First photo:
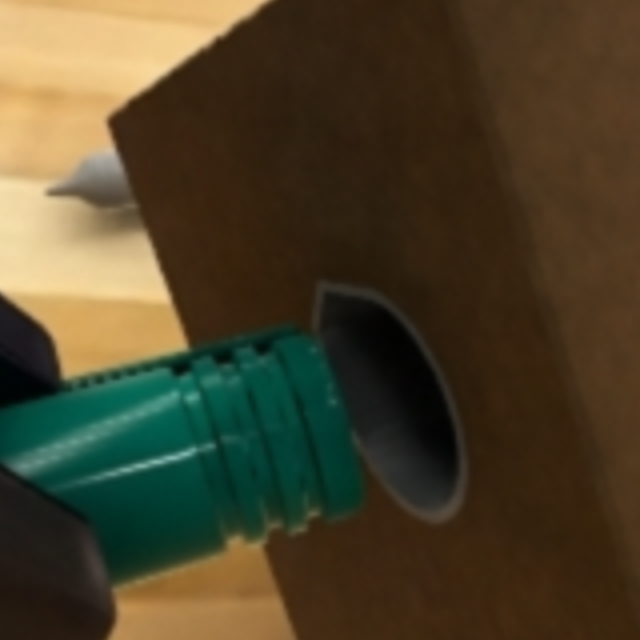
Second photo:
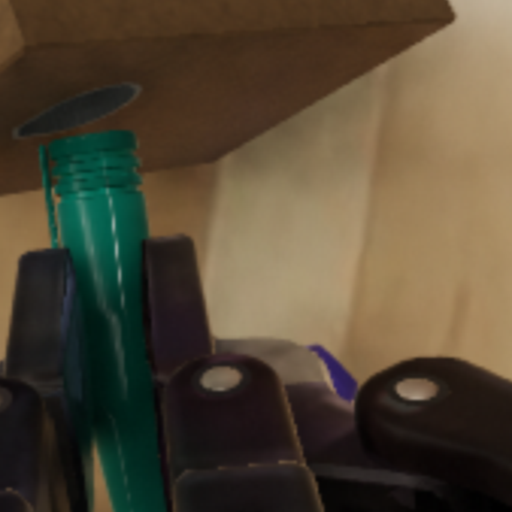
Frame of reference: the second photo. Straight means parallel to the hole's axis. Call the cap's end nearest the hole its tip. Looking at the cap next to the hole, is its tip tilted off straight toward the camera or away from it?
Its tip is tilted off toward the camera.

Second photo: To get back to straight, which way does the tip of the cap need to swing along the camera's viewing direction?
Away from the camera

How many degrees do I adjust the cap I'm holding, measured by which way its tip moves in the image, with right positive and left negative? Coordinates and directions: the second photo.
-12°

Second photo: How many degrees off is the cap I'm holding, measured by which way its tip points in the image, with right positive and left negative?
12°
